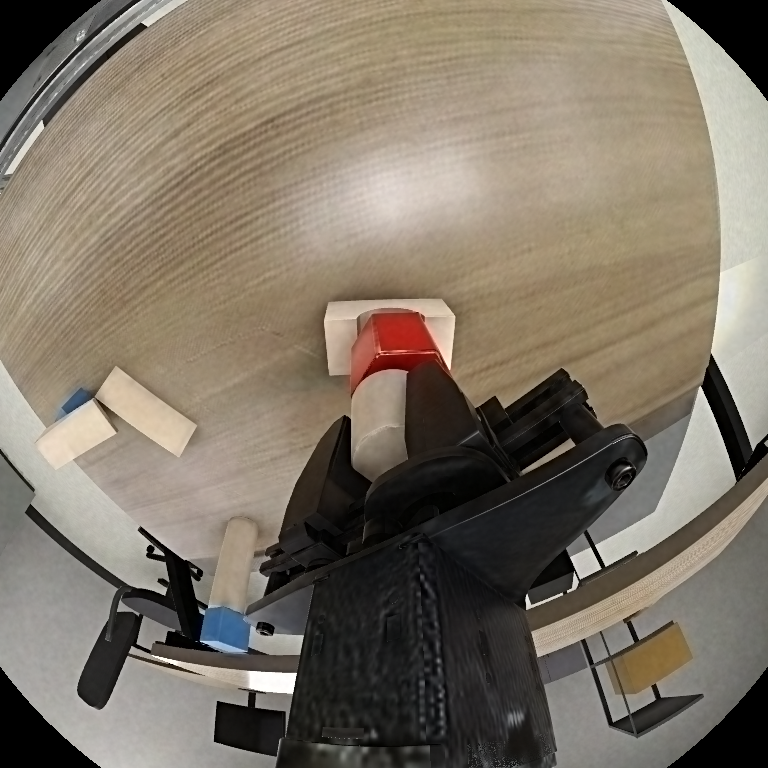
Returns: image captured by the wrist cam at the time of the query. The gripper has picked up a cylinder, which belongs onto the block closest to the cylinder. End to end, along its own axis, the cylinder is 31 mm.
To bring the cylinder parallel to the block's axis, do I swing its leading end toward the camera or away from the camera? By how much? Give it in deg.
0 degrees
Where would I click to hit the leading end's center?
(391, 402)
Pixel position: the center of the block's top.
(406, 396)
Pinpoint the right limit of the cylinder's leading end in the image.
(430, 394)
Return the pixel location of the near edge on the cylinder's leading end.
(383, 369)
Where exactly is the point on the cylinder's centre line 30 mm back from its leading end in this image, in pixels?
(400, 460)
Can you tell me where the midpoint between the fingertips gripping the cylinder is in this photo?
(396, 418)
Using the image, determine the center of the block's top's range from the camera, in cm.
12.3 cm
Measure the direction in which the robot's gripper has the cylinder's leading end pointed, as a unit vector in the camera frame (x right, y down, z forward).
[-0.07, -0.52, 0.85]
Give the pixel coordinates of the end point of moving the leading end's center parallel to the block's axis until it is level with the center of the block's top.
(390, 398)
